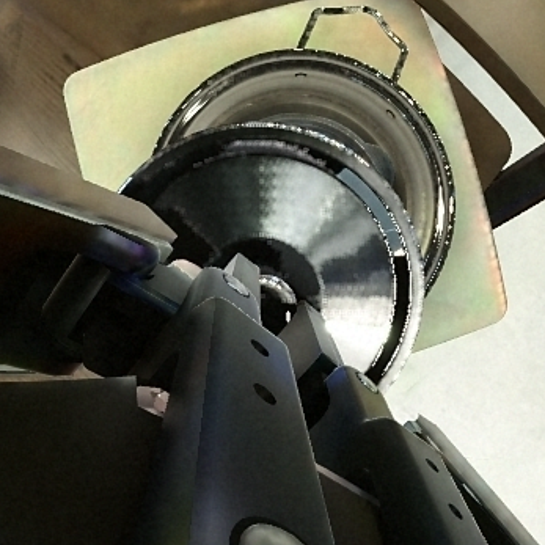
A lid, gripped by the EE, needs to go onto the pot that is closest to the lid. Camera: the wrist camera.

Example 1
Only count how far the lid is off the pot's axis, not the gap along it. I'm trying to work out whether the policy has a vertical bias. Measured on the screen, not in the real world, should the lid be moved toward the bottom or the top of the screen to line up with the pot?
Top
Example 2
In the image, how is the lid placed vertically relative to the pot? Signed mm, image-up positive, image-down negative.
-28 mm
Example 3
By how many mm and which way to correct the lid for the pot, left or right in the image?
14 mm right
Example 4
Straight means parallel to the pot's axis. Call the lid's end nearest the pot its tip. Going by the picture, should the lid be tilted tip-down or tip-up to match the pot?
tip-down
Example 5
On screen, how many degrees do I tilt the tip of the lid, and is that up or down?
3°, down
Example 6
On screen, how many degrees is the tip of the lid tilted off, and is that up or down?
3°, up
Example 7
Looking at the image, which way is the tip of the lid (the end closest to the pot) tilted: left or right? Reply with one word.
left
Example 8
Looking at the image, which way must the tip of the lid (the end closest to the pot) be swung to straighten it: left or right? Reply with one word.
right
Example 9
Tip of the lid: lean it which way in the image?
Right
